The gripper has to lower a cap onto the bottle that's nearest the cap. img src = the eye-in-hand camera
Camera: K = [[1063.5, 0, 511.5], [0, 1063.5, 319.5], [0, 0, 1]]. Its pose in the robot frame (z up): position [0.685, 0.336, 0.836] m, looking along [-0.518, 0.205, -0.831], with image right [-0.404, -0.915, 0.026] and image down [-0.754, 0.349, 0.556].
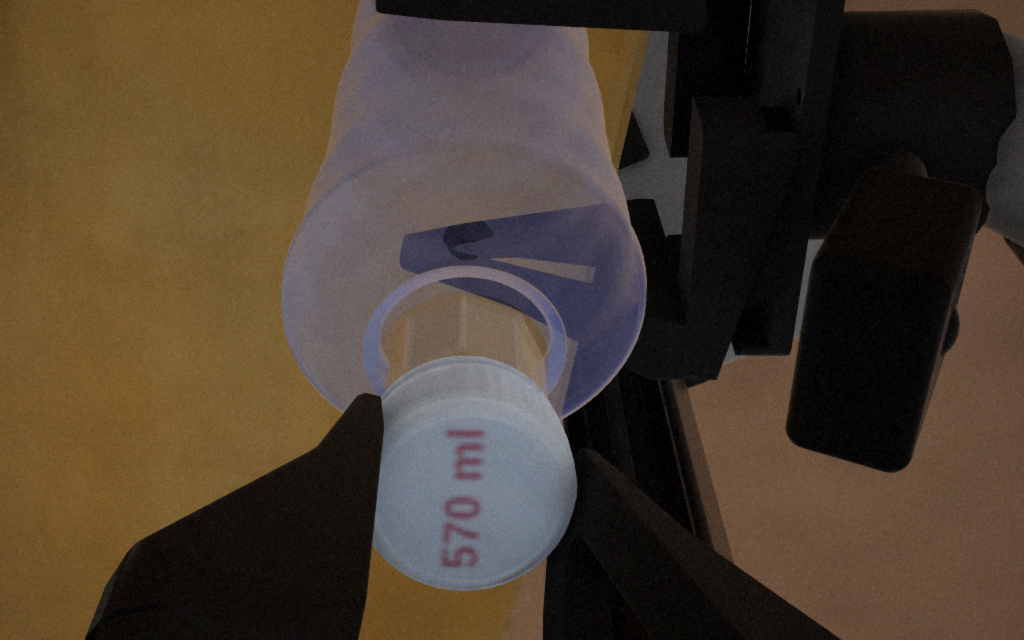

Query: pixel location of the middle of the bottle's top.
[465, 412]

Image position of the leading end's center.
[463, 444]

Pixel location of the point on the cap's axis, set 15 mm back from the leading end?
[467, 489]

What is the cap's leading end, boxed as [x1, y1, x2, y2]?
[365, 354, 560, 529]

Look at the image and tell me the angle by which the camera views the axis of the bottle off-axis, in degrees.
39°

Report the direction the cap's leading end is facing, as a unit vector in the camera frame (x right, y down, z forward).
[-0.08, -0.34, 0.94]

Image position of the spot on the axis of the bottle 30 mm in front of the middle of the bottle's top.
[463, 543]

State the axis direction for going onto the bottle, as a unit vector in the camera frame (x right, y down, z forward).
[-0.03, -0.56, 0.83]

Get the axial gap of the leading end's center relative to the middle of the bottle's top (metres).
0.006 m

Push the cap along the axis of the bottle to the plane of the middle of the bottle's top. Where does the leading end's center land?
[463, 420]

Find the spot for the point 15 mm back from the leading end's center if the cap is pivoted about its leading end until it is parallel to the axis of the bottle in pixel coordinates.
[461, 509]

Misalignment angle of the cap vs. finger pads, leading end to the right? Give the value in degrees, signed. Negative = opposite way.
0

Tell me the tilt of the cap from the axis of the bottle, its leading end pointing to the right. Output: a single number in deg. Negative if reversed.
-3

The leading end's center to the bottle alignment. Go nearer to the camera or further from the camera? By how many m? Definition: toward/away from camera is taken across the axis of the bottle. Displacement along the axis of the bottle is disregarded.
Nearer, 0.002 m

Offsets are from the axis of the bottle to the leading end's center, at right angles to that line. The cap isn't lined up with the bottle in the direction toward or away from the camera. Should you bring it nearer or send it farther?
Nearer

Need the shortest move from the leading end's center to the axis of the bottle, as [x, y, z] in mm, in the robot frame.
[1.5, -1.0, 0.0]

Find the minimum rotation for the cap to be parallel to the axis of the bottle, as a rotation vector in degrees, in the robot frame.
[-9, -11, 0]

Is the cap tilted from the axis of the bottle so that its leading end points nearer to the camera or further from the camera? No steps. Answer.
Further

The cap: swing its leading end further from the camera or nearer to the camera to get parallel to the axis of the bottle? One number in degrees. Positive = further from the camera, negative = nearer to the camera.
-14

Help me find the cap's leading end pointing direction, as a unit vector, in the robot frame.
[-0.20, 0.15, -0.97]

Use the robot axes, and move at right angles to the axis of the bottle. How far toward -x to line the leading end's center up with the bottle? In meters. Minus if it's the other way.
-0.001

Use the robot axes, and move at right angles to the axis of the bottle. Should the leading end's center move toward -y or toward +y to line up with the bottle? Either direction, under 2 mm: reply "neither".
neither
